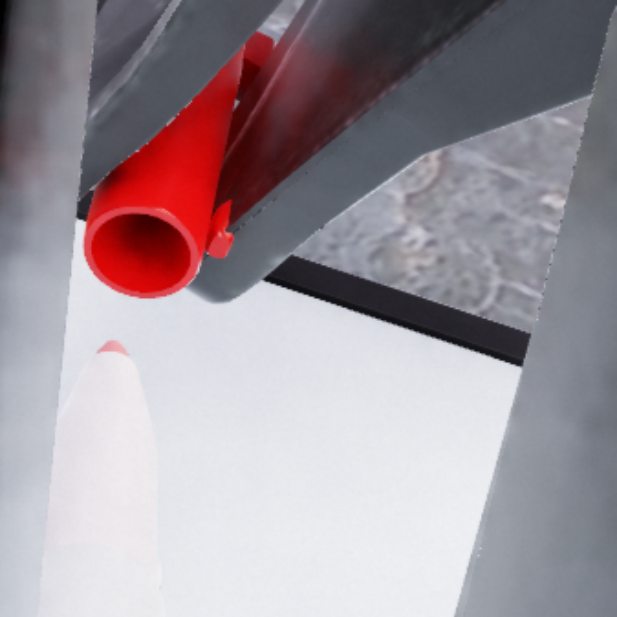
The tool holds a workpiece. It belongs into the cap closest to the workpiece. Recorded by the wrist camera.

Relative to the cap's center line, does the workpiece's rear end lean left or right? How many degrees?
right, 4°

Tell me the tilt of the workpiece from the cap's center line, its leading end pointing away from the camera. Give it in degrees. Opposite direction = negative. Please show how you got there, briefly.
If it were straight, the workpiece would be seen about 43° from end-on
It's seen about 31° from end-on
Its rear end leans 43 - 31 = 12° toward the camera, so its leading end points away from the camera
Answer: 12

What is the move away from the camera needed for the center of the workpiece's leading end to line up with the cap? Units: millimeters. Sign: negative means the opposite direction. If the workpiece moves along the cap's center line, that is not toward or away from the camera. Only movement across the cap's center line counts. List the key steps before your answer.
Leading end at [114, 346], cap at [140, 253]
Gap along the axis ≈ 14.2 mm
Pushed straight in, it lands at [140, 237]
Its miss has a component of 15.3 px toward the camera
Scale that way ≈ 8.91 px/mm
Offset = 15.3 / 8.91 = 1.7 mm
Answer: 1.7

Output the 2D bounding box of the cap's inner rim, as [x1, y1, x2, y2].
[91, 212, 190, 292]

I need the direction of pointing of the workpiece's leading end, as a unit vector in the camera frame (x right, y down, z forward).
[0.07, -0.37, 0.93]

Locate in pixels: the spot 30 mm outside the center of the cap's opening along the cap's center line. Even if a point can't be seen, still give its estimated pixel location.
[81, 506]
